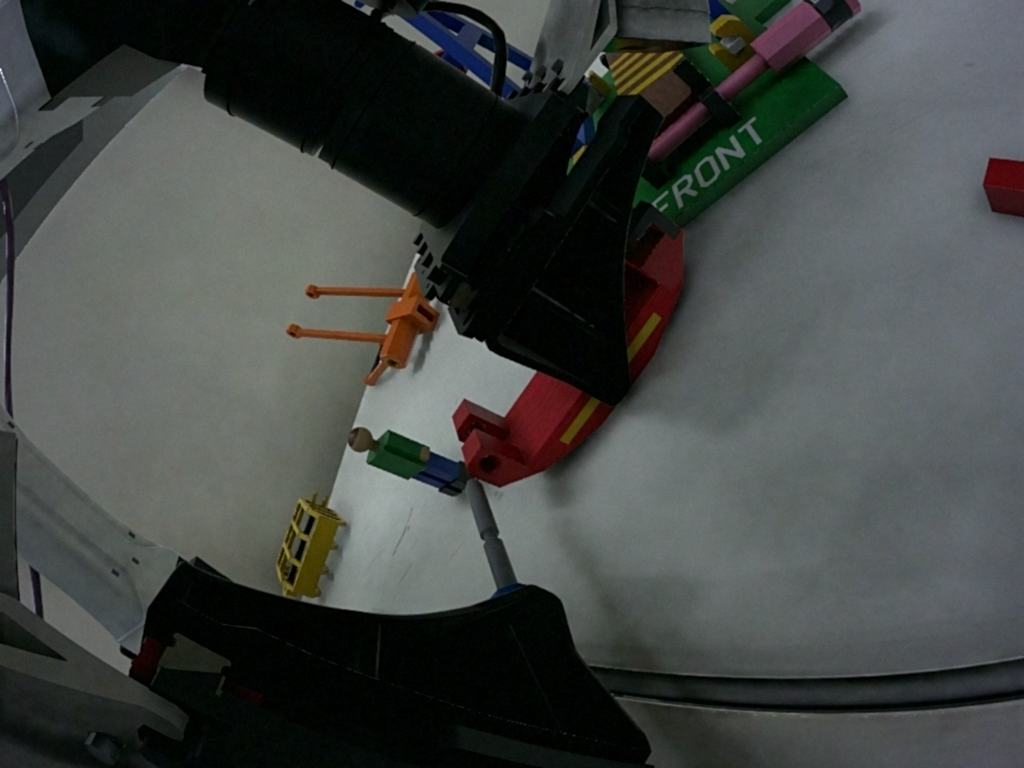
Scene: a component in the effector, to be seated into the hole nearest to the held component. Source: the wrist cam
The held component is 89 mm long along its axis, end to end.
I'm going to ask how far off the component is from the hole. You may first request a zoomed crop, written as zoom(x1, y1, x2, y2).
zoom(370, 370, 540, 540)
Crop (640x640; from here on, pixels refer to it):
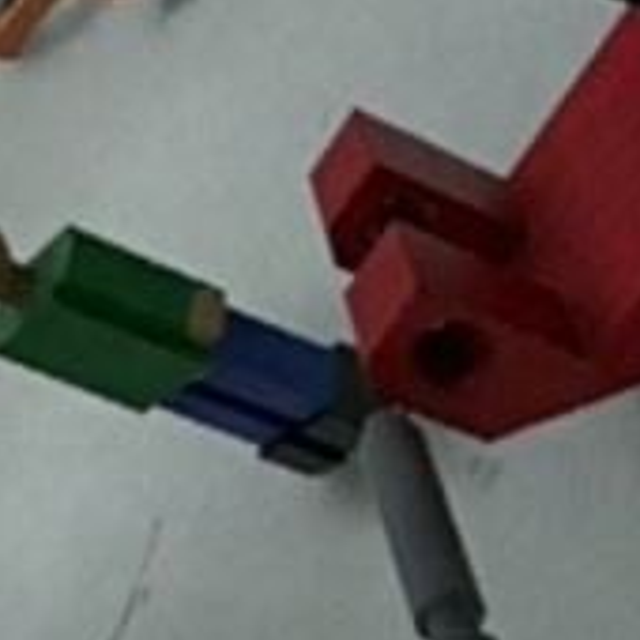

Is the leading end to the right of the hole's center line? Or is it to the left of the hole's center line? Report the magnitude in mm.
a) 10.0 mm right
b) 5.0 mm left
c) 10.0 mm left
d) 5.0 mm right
c

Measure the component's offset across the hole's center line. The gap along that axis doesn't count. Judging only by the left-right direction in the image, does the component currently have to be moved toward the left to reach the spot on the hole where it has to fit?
No

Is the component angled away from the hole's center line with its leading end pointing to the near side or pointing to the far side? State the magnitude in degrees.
0°

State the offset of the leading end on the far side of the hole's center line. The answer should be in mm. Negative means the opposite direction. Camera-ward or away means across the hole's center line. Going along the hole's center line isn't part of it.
+5.7

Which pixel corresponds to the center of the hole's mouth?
(402, 229)

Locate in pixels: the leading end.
(385, 424)

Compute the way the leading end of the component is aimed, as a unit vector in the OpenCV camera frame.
[-0.26, -0.45, 0.86]

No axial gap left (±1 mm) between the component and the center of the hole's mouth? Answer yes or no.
No

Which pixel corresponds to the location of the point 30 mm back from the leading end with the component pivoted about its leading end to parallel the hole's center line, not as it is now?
(441, 592)

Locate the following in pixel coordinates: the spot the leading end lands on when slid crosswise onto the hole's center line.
(453, 361)

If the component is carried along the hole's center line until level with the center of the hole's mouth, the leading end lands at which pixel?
(341, 288)

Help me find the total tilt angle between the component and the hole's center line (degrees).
0°
